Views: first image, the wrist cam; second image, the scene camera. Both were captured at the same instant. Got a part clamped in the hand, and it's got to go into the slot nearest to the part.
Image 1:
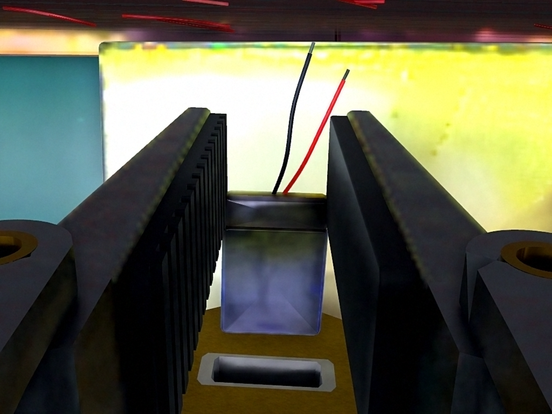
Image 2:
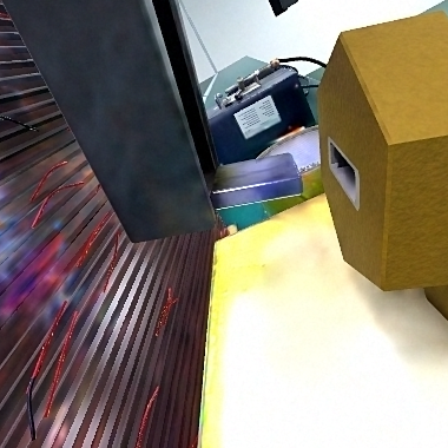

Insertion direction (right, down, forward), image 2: [0.98, -0.15, -0.12]
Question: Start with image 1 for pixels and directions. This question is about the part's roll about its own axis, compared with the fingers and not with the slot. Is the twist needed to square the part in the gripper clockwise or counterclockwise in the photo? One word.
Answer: clockwise
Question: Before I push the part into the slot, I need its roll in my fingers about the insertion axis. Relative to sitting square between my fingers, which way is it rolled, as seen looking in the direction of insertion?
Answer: Counterclockwise
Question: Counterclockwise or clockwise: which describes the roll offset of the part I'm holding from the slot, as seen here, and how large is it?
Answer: Counterclockwise, 2°.
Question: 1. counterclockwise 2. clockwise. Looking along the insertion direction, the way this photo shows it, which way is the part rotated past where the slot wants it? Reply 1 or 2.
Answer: 1
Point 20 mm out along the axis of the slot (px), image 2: [268, 181]
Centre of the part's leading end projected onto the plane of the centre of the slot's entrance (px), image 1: [267, 376]
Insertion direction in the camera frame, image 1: [-0.05, 0.92, 0.38]
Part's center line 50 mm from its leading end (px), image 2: [127, 203]
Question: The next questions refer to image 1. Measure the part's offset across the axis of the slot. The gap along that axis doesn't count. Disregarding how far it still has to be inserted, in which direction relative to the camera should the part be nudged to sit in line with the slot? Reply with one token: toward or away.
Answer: away
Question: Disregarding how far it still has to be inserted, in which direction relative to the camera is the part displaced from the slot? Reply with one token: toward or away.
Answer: toward
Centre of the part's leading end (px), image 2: [297, 171]
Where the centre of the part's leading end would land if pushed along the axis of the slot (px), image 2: [341, 164]
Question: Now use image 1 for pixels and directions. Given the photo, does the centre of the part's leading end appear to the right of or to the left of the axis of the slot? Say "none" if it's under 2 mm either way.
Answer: none
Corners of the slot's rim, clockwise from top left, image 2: [330, 140], [355, 171], [355, 204], [331, 167]
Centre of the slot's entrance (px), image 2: [341, 169]
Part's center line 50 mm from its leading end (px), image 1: [282, 80]
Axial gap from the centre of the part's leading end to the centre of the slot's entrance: 12 mm
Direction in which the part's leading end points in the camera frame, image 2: [0.98, -0.18, -0.13]
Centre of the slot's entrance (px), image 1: [267, 371]
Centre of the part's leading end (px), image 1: [270, 328]
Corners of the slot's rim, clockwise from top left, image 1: [215, 356], [320, 361], [322, 387], [210, 381]
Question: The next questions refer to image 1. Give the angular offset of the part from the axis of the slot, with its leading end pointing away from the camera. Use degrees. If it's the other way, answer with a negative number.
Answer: -1
